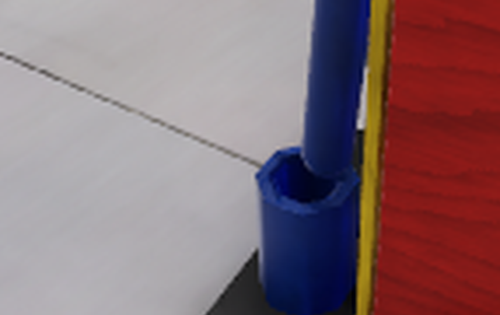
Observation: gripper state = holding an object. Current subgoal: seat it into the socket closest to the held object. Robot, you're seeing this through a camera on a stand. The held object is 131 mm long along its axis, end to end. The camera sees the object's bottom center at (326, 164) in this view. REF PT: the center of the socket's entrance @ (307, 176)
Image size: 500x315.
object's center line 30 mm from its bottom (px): (340, 38)
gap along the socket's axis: 3.9 mm
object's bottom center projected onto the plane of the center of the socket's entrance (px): (326, 179)
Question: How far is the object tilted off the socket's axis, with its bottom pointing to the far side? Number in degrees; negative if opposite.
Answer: 3.7
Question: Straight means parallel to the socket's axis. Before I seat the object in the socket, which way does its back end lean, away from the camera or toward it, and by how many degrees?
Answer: Toward the camera, by 3.7 degrees.
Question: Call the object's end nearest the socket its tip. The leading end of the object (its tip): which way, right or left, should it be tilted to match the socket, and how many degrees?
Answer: Right, 3.9°
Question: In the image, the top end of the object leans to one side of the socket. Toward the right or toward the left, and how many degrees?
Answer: Toward the right, 3.9°
